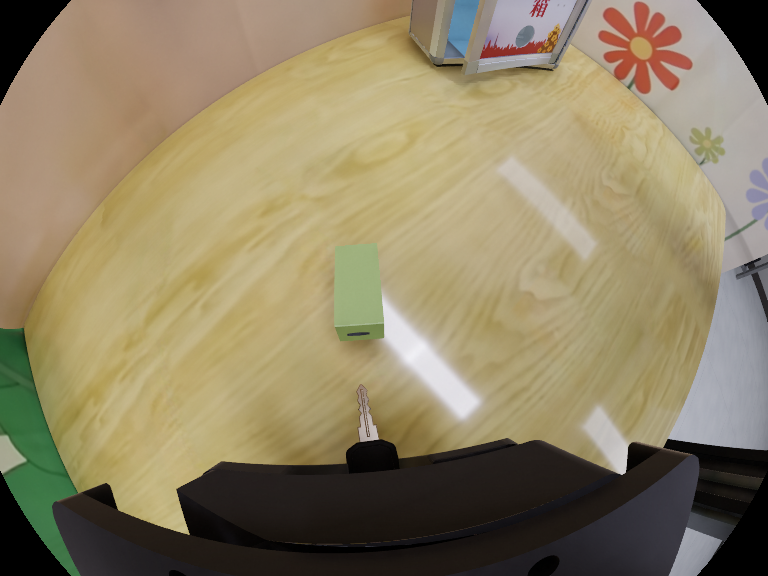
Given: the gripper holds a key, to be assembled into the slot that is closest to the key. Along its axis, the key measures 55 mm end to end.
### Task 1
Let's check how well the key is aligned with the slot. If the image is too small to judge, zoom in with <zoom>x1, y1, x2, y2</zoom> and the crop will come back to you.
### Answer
<zoom>250, 290, 440, 480</zoom>
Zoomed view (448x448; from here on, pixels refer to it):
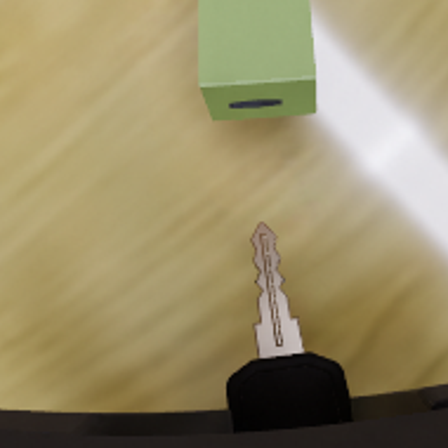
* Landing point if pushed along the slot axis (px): (255,108)
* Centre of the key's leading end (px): (261,222)
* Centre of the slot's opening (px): (255,103)
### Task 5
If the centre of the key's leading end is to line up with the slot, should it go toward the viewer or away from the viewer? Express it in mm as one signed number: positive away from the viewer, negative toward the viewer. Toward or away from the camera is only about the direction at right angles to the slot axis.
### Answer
-2.1
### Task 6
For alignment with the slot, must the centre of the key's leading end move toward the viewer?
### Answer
Yes
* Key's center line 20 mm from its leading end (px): (277,330)
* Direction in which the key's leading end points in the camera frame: [-0.16, -0.85, 0.50]
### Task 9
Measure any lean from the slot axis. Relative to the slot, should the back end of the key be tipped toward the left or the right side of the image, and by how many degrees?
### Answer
Toward the left side, 4.5 degrees
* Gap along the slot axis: 22.8 mm
